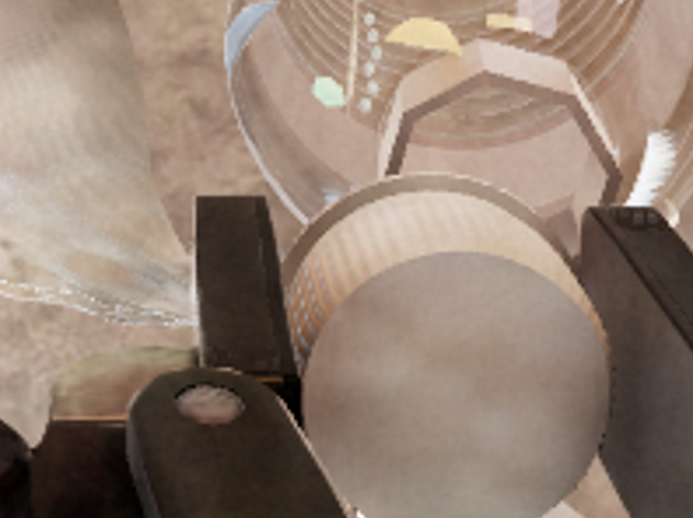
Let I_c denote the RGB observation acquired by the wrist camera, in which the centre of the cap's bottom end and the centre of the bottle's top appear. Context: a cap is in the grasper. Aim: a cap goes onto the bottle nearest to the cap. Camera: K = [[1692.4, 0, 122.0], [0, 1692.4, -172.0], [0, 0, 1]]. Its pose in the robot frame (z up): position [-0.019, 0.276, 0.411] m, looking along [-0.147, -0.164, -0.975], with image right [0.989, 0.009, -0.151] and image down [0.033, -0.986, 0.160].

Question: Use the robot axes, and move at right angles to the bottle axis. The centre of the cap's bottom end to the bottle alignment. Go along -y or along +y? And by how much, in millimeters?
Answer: +y, 9 mm
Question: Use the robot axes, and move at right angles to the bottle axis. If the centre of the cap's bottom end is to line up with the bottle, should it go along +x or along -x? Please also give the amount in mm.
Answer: +x, 7 mm
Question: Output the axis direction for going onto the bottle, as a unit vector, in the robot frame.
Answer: [0.00, 0.00, -1.00]
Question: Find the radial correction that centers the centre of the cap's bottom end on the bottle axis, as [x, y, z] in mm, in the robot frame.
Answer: [7.4, 9.3, 0.0]
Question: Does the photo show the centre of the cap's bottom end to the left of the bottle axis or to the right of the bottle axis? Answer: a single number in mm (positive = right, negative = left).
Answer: -9
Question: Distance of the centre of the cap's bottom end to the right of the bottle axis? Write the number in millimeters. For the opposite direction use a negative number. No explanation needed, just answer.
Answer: -9
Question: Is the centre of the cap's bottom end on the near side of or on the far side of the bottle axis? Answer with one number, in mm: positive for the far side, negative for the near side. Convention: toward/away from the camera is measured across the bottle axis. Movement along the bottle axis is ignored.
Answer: 8
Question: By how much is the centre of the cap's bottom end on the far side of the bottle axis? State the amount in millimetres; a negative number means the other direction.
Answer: 8
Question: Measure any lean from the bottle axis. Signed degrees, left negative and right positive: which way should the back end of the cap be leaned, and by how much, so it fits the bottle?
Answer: -9°
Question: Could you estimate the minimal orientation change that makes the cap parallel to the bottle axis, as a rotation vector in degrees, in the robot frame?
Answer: [3, -8, 0]
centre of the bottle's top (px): (499, 185)
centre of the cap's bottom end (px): (425, 325)
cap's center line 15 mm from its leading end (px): (454, 395)
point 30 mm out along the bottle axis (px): (522, 315)
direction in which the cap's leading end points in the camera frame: [0.00, -0.12, 0.99]
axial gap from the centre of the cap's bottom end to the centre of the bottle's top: 14 mm
